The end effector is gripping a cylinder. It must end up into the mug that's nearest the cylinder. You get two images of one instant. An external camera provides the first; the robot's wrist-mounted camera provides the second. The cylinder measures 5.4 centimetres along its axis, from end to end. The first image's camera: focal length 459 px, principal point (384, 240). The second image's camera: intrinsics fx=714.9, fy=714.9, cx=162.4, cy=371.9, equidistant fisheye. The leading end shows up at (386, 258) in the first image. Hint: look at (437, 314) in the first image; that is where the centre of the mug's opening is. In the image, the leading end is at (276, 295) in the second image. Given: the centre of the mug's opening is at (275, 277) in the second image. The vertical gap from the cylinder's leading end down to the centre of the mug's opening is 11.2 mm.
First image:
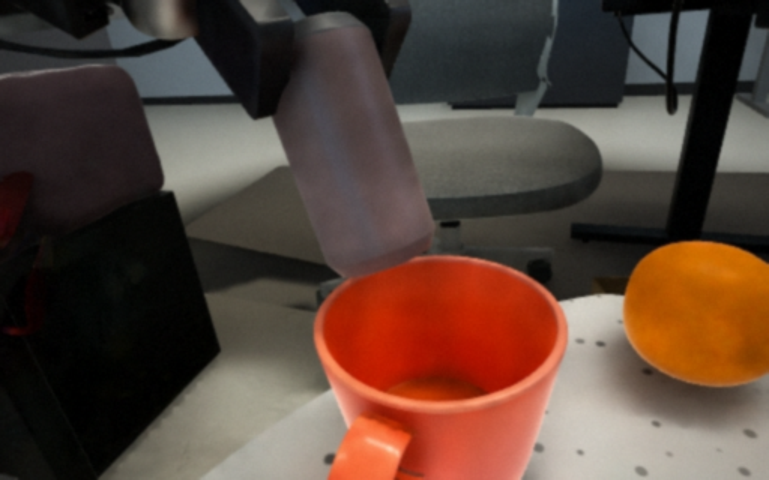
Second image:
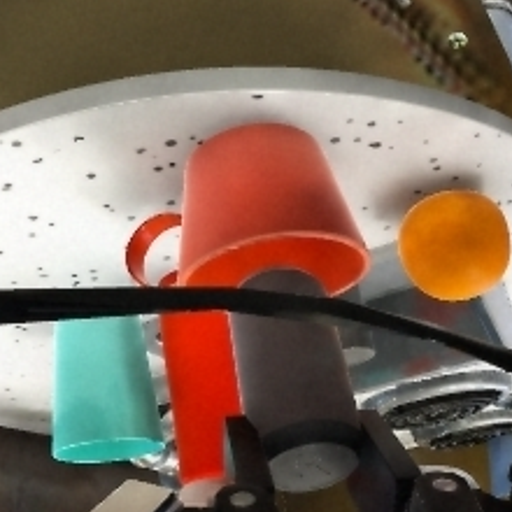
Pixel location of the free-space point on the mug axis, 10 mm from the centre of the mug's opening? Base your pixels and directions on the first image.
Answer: (435, 278)
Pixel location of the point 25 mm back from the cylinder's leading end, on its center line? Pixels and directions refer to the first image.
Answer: (351, 160)
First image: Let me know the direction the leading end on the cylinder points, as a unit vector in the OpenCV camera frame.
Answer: [0.33, 0.93, 0.16]
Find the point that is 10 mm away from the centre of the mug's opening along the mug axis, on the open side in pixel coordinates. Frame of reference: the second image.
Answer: (280, 309)
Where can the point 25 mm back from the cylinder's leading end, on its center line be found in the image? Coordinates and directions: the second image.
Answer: (290, 367)
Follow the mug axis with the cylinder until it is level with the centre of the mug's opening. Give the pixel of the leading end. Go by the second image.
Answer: (269, 258)
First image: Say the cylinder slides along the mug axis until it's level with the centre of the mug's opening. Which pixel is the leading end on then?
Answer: (389, 297)
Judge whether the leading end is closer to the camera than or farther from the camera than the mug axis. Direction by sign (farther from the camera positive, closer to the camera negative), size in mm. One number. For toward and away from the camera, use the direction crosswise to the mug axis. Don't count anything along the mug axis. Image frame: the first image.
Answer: 8
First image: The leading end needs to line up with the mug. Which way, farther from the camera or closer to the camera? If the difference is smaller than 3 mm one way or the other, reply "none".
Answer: closer
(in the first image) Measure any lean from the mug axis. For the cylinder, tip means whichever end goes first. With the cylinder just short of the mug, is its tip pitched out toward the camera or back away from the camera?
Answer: Out toward the camera
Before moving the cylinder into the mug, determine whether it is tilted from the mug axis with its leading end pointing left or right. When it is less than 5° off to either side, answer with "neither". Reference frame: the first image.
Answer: right
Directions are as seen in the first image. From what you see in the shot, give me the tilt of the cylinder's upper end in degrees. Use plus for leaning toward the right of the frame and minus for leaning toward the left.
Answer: -15.1°
